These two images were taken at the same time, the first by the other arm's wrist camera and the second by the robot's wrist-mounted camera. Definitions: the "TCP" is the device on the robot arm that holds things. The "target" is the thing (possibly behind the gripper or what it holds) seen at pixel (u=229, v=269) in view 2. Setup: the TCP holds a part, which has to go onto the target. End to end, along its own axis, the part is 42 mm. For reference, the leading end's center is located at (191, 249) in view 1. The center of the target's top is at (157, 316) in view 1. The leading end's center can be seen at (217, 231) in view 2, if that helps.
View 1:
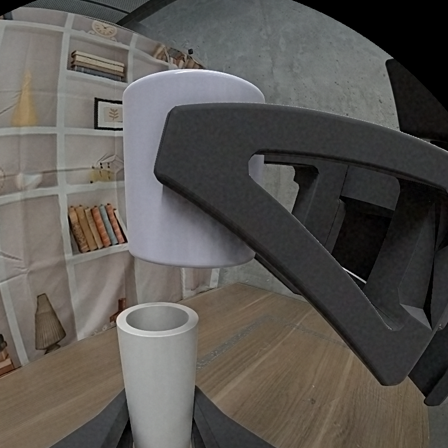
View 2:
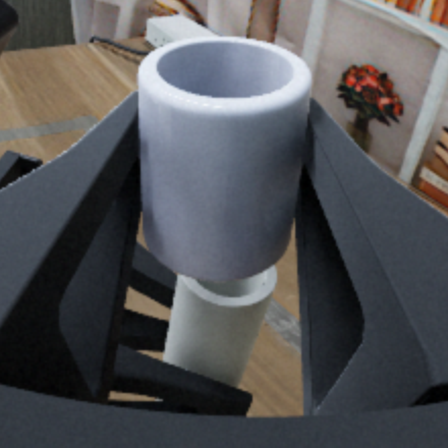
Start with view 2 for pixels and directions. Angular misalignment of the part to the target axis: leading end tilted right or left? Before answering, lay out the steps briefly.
Leading end at (217, 231)
30 mm back along its center line: (222, 121)
If it were straight, that would be at (239, 122)
The difference has a component of 16.0 px left
At about 5.01 px/mm, that's 16.0 / 5.01 = 3.2 mm
Its top leans asin(3.2 / 30) = 6° that way, so its leading end points right
Final answer: right
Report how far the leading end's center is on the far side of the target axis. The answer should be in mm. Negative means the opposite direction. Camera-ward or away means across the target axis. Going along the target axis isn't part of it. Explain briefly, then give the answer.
View 2: leading end at (217, 231), target at (229, 269)
View 1: leading end at (191, 249), target at (157, 316)
Let g be the gap along the axis, d the offset away from view 2's camera, and s the offset to the right in view 2
s ≈ -4.9 mm
In view 2 it looks 8.1 mm out along the axis: 0.7 g + 0.71 d + 0.02 s = 8.1
In view 1 it looks 9.7 mm across the axis (right is positive): -1.0 d + 0.07 s = 9.7
Solving: g = 21.9 mm, d = -10.0 mm
Final answer: -10.0
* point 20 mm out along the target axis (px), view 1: (155, 253)
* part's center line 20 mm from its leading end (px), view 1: (193, 174)
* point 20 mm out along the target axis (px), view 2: (242, 215)
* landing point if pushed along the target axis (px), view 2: (203, 292)
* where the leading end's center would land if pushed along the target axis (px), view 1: (190, 323)
